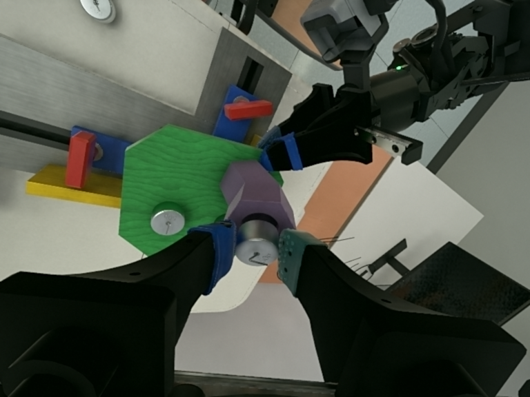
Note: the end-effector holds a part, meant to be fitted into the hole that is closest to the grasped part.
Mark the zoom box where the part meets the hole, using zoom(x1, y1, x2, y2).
zoom(210, 180, 310, 280)
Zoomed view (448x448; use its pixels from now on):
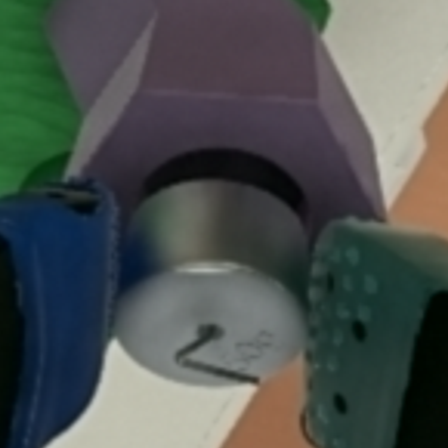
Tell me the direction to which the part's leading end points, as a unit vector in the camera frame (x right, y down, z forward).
[0.03, -0.62, 0.78]
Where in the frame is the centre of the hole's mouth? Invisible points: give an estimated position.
(221,223)
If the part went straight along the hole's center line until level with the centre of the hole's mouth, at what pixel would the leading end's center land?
(218,222)
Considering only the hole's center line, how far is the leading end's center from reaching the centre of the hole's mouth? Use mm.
5 mm
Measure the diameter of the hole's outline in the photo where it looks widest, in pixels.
181 px
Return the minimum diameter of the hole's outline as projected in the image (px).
146 px
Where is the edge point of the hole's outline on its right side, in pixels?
(311,231)
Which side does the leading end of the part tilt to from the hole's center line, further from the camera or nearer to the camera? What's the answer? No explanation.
nearer
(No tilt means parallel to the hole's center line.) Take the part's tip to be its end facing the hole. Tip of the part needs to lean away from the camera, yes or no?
Yes
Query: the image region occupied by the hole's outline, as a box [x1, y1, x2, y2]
[130, 147, 311, 293]
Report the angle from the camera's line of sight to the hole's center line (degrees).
37°
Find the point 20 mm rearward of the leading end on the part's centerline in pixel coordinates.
(207,369)
